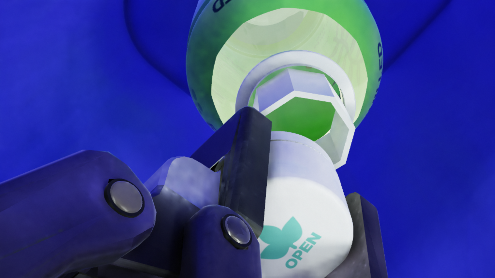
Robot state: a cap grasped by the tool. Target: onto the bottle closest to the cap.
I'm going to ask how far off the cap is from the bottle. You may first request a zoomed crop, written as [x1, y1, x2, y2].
[130, 28, 380, 278]
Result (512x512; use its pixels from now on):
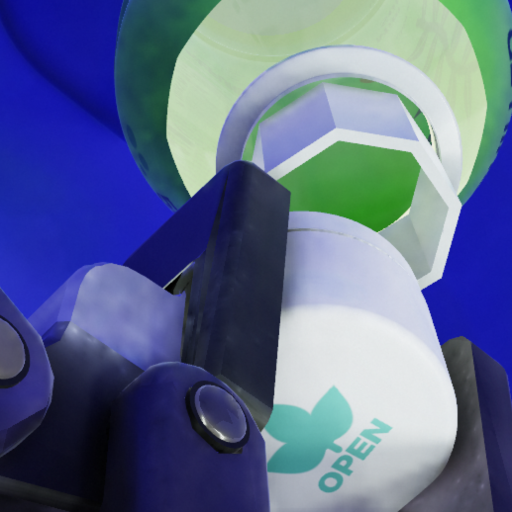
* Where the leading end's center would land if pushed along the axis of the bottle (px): [292, 306]
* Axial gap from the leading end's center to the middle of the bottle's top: 5 mm
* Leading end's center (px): [295, 325]
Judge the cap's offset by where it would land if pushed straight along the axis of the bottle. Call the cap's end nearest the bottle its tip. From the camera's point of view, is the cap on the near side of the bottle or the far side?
The far side.
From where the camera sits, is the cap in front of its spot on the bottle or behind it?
behind
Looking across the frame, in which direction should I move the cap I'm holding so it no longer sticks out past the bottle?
To the right.
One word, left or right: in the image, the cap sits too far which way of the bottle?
left
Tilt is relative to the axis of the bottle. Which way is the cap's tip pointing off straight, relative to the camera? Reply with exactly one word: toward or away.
toward
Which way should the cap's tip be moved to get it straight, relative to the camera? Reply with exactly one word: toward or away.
away
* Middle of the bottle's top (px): [355, 226]
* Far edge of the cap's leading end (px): [318, 427]
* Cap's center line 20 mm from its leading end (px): [310, 431]
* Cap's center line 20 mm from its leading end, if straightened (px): [309, 423]
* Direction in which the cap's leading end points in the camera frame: [-0.03, -0.46, 0.89]
